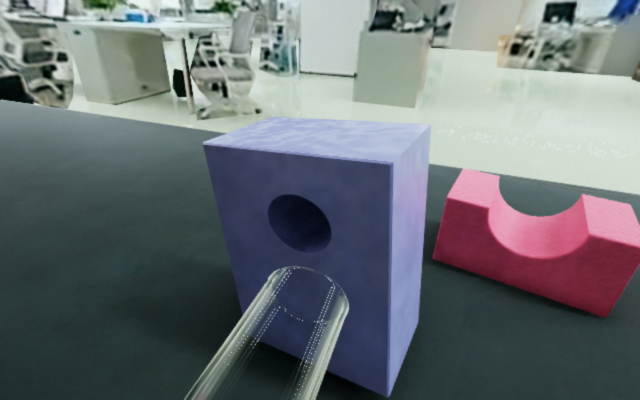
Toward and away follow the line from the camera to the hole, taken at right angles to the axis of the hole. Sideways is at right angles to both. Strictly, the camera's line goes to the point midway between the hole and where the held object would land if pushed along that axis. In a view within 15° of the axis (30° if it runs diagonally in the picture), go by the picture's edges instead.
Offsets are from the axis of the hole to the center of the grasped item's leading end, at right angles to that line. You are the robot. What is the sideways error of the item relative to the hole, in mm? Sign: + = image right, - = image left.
+14.6 mm

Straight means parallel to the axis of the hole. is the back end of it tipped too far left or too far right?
right
